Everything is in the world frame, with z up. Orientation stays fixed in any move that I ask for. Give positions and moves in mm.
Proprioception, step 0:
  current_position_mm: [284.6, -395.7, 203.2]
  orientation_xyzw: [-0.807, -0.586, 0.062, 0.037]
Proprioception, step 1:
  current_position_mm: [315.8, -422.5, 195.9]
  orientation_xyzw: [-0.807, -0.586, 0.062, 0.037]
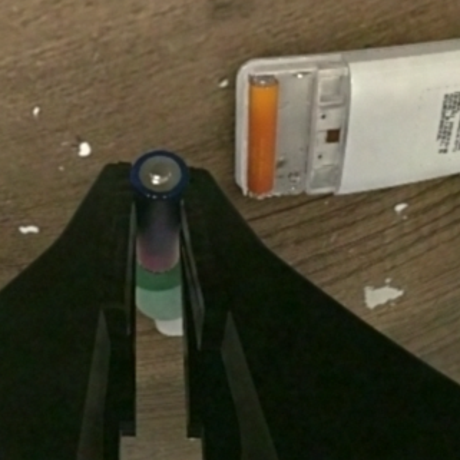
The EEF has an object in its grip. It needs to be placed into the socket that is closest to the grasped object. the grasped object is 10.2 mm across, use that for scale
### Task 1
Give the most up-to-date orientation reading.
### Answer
[-0.807, -0.586, 0.062, 0.037]

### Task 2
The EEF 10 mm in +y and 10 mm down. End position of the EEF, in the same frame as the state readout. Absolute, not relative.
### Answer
[315.8, -412.5, 185.9]
